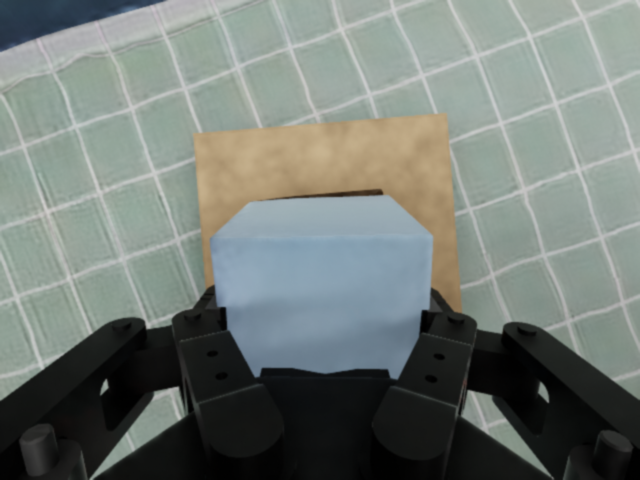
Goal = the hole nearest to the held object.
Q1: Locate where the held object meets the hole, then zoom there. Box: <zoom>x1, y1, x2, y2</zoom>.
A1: <zoom>210, 160, 490, 440</zoom>
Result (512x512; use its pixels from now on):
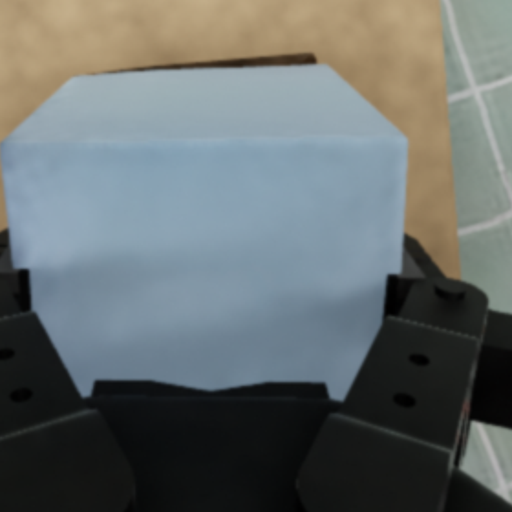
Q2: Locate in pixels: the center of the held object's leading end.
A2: (203, 194)
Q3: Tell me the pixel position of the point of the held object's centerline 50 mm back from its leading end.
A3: (205, 275)
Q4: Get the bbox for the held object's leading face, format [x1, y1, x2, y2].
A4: [70, 63, 328, 311]
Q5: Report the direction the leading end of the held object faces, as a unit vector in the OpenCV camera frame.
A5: [0.00, -0.27, 0.96]
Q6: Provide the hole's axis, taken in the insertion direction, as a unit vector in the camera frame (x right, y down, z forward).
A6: [0.01, -0.01, 1.00]
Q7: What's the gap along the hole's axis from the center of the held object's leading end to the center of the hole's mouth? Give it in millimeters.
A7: Unclear from nearly end-on: roughly 0 to 21 mm. A side view would settle it.
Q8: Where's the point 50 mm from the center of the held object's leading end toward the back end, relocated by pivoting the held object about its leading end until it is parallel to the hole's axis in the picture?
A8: (202, 214)
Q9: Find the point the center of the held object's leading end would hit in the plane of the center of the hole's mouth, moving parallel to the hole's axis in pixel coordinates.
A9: (203, 191)
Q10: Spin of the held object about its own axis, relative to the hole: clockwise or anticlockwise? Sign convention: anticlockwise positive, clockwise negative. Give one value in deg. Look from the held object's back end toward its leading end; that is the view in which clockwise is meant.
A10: -3
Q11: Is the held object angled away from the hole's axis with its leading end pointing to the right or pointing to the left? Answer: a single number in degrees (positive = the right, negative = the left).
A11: -1
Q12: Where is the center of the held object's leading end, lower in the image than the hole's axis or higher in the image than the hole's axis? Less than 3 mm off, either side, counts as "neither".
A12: neither
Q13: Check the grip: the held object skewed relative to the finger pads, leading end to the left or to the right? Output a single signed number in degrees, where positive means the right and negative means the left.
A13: 0
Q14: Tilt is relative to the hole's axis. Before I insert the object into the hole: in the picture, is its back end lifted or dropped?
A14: Dropped
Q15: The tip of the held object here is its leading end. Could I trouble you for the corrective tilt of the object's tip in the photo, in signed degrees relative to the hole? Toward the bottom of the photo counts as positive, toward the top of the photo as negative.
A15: +15°
